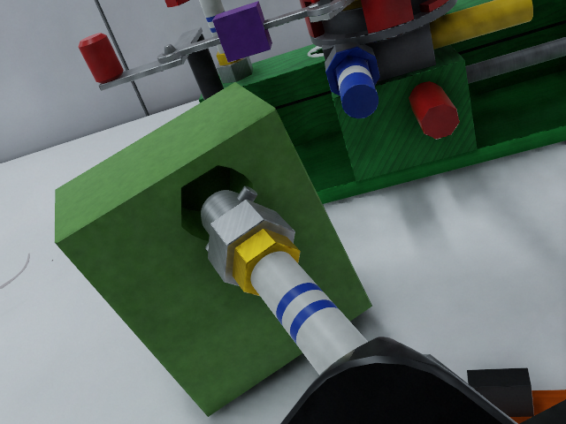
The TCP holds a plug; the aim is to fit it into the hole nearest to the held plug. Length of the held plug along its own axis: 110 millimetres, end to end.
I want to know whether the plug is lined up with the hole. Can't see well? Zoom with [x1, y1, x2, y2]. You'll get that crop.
[110, 80, 420, 390]
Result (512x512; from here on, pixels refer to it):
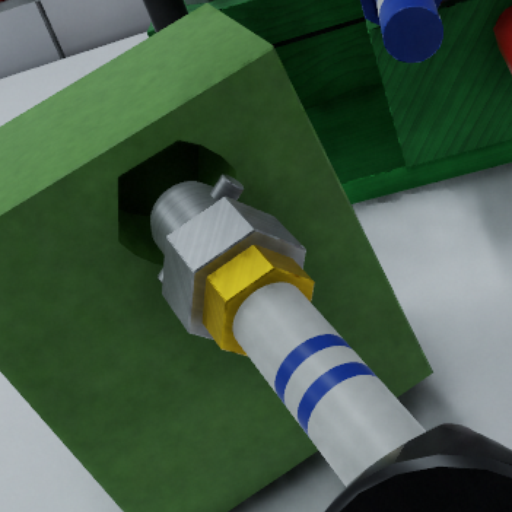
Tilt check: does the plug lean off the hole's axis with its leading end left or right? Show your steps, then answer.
Leading end at [183, 212]
50 mm back along its center line: [312, 369]
If it were straight, that would be at [270, 341]
The difference has a component of 45.6 px right
At about 6.23 px/mm, that's 45.6 / 6.23 = 7.3 mm
Its back end leans asin(7.3 / 50) = 8° that way, so its leading end points left
Answer: left
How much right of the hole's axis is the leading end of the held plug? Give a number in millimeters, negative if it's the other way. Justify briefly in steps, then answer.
Leading end at [183, 212], hole at [177, 205]
Gap along the axis ≈ 3.2 mm
Pushed straight in, it lands at [179, 206]
Its miss has a component of 1.6 px right
Scale that way ≈ 4.91 px/mm
Offset = 1.6 / 4.91 = 0.3 mm
Answer: +0.3
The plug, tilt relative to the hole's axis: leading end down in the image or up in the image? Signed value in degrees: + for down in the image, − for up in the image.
-9
